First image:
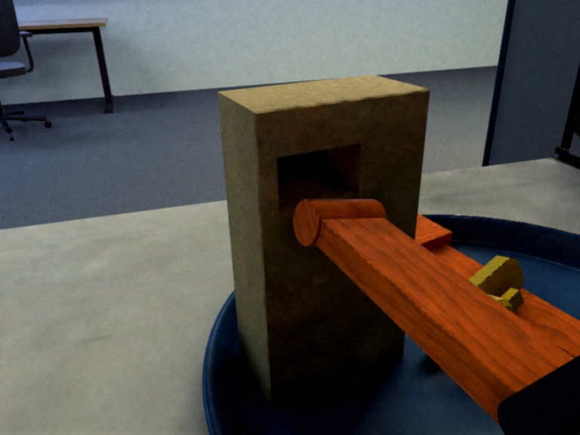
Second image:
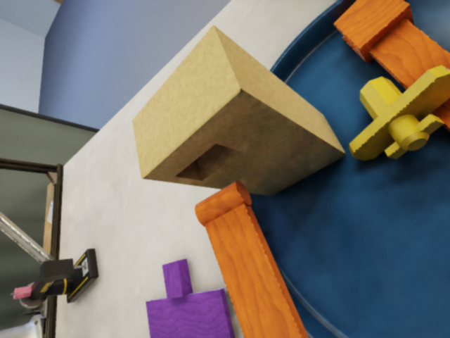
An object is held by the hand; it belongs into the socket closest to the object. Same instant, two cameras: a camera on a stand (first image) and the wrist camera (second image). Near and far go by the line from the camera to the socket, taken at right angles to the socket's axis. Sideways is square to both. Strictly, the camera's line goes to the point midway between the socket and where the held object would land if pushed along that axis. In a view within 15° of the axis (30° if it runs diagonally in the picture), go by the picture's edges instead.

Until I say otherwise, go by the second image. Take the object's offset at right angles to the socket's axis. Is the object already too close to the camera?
No

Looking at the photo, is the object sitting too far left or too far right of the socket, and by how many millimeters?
Too far right, 0.7 mm

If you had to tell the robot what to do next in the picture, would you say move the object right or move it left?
I'd say move it left.

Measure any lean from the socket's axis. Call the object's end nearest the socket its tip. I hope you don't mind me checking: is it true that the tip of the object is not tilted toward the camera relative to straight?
No

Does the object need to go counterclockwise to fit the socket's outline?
Yes

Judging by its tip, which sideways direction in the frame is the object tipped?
Left

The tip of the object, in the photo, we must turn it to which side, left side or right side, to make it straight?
right
